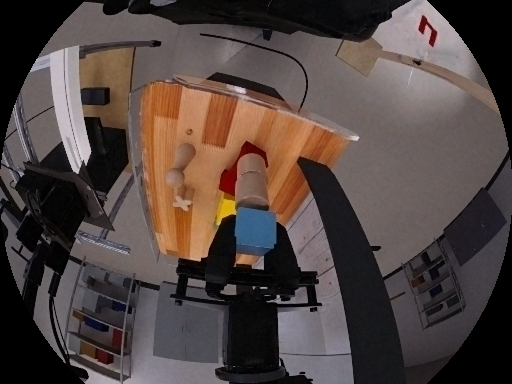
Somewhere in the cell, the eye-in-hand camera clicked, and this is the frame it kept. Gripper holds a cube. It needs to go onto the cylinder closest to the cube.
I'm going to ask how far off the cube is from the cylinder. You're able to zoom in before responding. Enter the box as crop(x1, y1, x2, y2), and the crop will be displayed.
crop(190, 170, 290, 270)
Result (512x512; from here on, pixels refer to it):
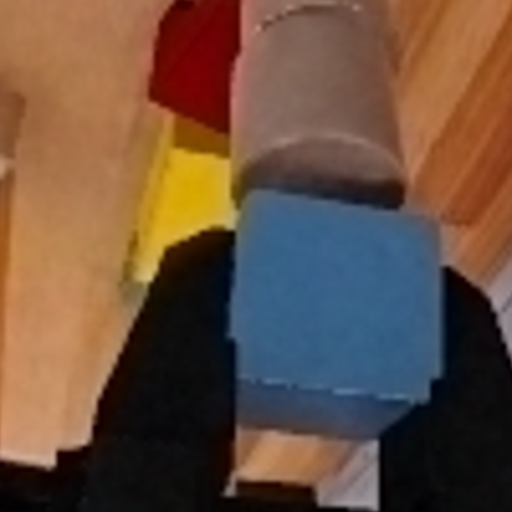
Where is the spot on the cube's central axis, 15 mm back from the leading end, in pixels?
(317, 329)
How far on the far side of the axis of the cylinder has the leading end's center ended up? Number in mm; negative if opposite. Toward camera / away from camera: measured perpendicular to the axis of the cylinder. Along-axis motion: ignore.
5.4
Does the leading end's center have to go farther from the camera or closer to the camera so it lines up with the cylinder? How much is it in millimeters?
5.4 mm closer
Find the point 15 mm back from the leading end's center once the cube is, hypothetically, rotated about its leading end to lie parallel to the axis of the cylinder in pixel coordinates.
(327, 320)
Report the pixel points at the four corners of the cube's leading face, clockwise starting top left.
(246, 185), (441, 217), (385, 287), (219, 262)
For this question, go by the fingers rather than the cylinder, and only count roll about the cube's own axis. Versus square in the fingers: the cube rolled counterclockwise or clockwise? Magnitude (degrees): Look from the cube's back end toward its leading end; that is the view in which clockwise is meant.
1° clockwise
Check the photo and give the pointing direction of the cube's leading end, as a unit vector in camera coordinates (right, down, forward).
[0.05, -0.83, 0.55]
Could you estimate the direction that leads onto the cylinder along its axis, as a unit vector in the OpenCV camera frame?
[-0.06, -0.70, 0.72]
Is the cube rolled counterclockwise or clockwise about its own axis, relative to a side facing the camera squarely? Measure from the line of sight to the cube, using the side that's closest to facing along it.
Clockwise
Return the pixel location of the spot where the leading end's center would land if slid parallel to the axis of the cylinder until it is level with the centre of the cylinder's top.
(321, 220)
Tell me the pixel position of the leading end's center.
(322, 242)
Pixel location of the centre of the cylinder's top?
(320, 198)
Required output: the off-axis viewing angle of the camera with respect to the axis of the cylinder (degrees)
50
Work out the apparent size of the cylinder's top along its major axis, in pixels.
177
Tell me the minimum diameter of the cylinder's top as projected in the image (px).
115
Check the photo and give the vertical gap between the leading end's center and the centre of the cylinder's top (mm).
4.5
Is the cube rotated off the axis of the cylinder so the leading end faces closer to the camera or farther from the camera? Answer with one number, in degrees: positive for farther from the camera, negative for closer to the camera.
-12
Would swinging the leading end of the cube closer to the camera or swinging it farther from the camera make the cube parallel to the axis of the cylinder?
Farther
